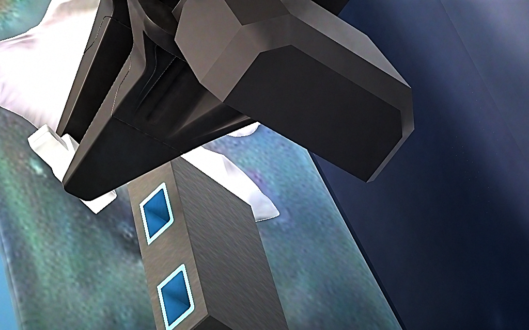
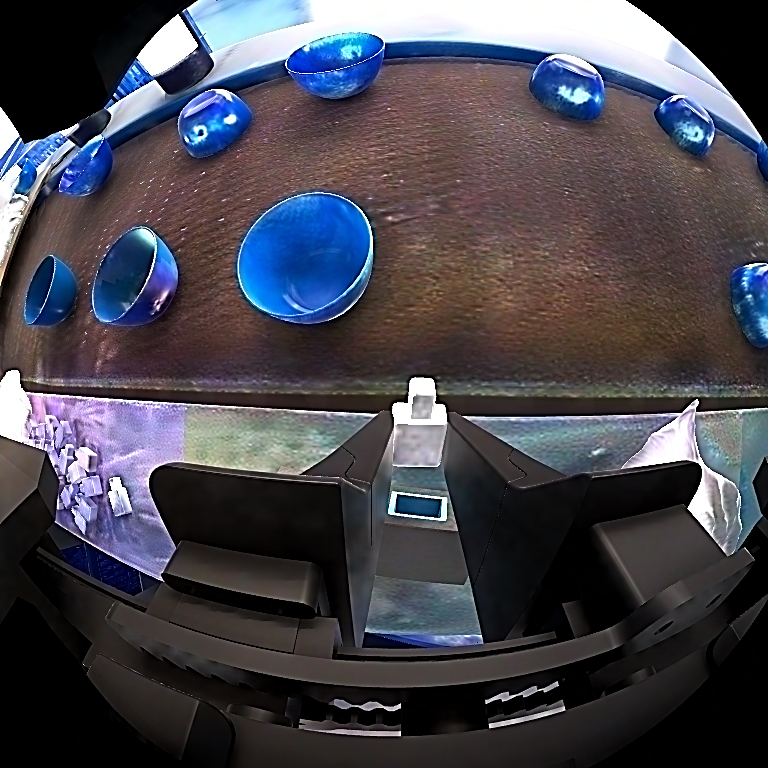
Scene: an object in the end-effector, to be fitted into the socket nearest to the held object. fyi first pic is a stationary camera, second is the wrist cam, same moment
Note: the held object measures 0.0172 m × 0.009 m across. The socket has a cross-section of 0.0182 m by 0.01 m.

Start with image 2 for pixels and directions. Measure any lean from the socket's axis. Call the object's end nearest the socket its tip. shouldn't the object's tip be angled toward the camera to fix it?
yes
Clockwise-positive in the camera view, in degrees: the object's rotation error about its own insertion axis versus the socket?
-7°
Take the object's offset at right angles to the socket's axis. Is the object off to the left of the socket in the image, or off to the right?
It's off to the left.
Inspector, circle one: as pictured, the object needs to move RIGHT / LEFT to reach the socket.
Right
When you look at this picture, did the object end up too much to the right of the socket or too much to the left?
left
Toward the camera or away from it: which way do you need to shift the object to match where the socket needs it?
Toward
